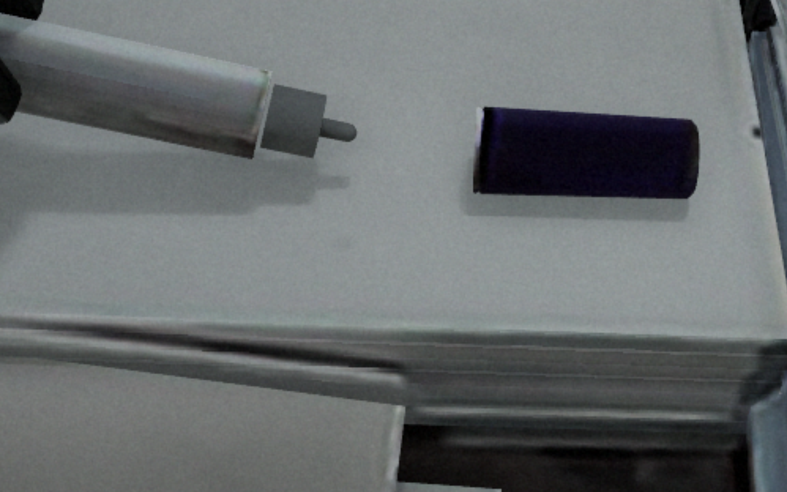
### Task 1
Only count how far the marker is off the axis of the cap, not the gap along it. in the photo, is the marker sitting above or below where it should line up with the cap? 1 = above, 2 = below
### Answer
1
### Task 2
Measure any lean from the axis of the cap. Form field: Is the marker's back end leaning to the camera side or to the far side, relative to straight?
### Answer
The back end leans 11° to the camera side.
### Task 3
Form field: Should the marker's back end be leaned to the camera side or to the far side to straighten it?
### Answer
The back end should be leaned 11° to the far side.
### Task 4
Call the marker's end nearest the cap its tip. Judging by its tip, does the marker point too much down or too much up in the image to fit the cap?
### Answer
down
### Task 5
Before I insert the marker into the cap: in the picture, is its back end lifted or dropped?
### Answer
Lifted
